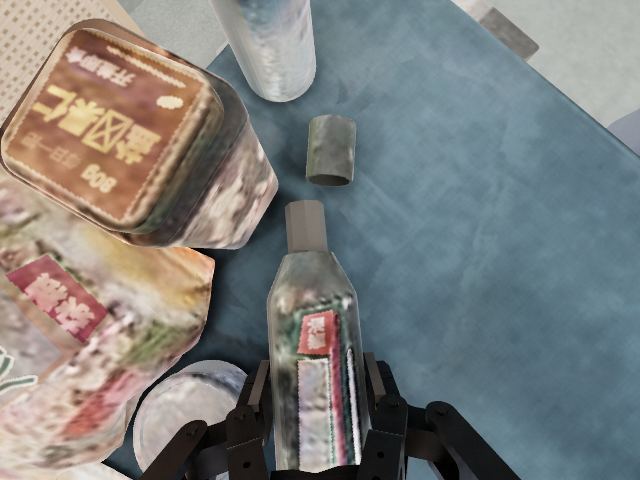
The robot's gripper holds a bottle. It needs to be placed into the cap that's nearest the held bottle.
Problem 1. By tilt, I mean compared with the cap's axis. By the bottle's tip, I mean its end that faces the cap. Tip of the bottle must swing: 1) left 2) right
2
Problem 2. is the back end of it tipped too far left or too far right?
right
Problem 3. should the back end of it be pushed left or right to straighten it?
left
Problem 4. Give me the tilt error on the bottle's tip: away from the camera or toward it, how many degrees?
Away from the camera, 5.2°
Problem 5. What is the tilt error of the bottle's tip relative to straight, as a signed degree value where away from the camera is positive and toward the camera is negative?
+5.2°
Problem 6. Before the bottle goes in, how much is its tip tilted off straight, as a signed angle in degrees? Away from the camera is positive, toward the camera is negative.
+5.2°
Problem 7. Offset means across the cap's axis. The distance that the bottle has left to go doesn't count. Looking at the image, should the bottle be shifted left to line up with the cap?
No
